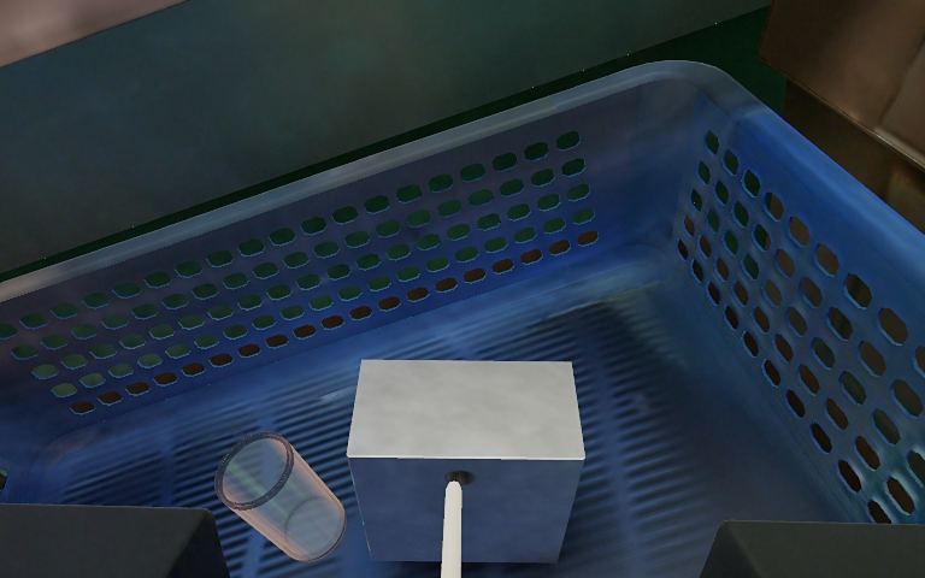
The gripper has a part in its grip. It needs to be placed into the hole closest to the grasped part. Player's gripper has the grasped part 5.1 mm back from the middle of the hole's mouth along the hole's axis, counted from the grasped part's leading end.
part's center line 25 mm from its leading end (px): (451,567)
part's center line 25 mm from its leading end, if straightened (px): (452,572)
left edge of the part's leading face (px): (446,484)
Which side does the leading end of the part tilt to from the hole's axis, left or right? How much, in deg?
right, 1 degree
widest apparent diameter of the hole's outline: 27 px
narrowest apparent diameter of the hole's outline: 14 px
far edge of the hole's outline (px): (460,484)
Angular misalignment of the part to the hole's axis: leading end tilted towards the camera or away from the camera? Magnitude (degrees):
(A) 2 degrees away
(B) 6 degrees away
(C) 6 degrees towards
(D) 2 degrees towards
B
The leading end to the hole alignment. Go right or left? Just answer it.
right
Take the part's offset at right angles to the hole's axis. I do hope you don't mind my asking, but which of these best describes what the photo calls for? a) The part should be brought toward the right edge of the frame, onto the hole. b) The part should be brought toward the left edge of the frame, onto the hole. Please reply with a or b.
a
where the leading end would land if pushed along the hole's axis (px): (454,468)
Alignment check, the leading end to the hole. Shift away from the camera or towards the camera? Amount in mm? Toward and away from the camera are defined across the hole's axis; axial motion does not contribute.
away, 5.3 mm
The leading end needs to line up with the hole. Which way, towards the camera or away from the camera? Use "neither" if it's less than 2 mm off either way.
away
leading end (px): (453,484)
